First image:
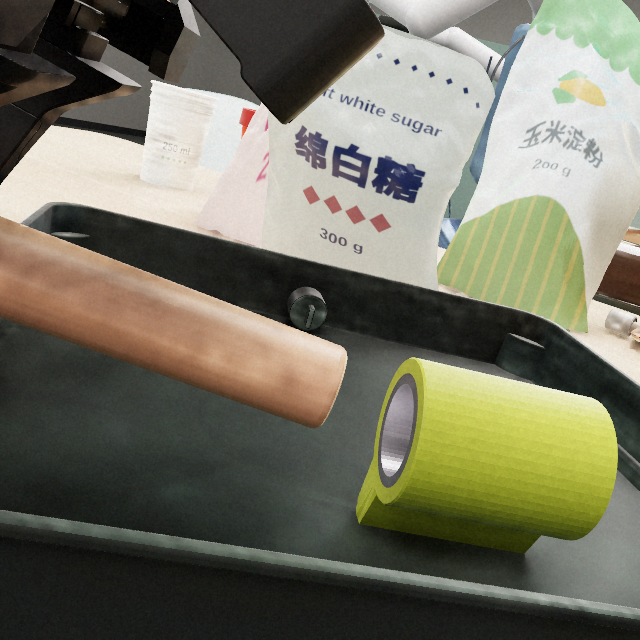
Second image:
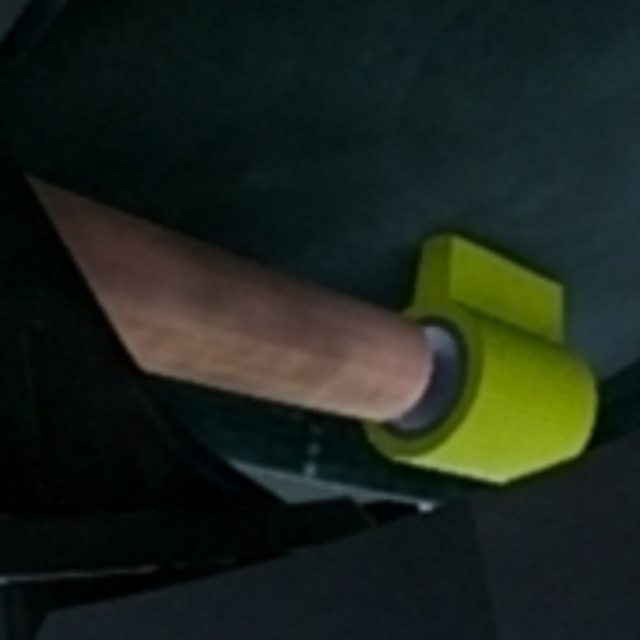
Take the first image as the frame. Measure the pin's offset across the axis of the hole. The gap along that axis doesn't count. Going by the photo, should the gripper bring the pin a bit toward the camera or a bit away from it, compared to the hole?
A bit toward the camera, 4.4 mm.
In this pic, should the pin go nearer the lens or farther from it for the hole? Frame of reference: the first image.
Nearer
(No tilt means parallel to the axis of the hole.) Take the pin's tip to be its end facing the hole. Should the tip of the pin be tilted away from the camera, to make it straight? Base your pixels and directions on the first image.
Yes
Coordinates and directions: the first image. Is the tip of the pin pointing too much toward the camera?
Yes
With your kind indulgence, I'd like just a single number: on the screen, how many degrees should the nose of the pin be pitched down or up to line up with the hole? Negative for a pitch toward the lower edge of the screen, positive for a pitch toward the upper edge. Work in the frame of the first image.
+8°
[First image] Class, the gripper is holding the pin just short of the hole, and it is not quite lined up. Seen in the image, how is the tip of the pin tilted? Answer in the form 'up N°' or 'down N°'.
down 8°
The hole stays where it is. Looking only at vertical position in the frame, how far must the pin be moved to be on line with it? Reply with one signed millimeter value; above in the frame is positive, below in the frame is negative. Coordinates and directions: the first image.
-7.1 mm
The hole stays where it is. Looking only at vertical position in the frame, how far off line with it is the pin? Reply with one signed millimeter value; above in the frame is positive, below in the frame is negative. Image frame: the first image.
+7.1 mm
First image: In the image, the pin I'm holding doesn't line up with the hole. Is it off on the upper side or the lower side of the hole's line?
upper
